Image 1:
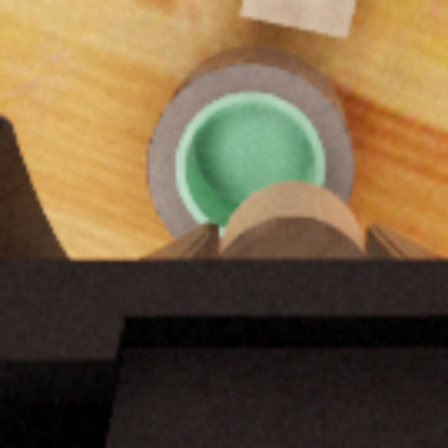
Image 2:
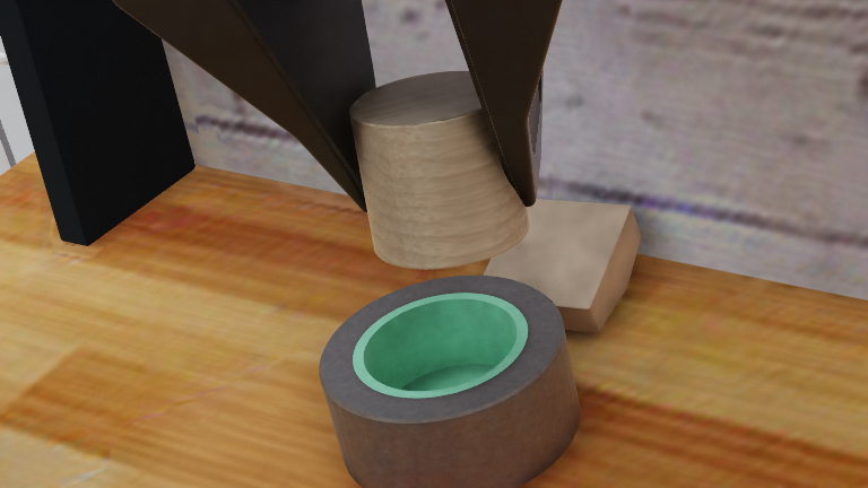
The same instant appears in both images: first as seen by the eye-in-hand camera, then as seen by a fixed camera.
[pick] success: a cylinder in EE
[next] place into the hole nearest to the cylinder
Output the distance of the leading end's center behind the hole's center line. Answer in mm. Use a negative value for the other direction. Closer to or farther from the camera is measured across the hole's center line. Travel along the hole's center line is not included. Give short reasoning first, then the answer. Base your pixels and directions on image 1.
Image 1: leading end at [292, 258], hole at [250, 167]
Image 2: leading end at [451, 237], hole at [439, 343]
Let g be the gap along the axis, d the offset away from image 1's camera, and s the offset to the right in image 1
s ≈ 11.4 mm
In image 1 it looks 15.9 mm out along the axis: 0.34 g + 0.94 d - 0.08 s = 15.9
In image 2 it looks 19.5 mm out along the axis: 0.83 g - 0.5 d - 0.25 s = 19.5
Solving: g = 31.0 mm, d = 6.7 mm
So: 6.7
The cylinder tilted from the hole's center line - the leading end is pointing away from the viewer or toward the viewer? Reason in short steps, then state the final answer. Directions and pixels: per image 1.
Leading end at [292, 258]
10 mm back along its center line: [292, 274]
If it were straight, that would be at [292, 282]
The difference has a component of 8.0 px toward the viewer
At about 5.18 px/mm, that's 8.0 / 5.18 = 1.5 mm
Its rear end leans asin(1.5 / 10) = 9° that way, so its leading end points away from the viewer
So: Away
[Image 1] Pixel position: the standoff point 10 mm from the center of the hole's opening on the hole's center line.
[247, 182]
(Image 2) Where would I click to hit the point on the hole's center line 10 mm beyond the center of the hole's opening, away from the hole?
[430, 304]
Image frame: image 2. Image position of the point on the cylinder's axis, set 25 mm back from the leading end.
[432, 116]
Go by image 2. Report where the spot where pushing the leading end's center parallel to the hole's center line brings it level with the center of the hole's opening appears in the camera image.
[481, 364]
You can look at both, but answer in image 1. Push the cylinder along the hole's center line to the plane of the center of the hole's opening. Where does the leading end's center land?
[293, 199]
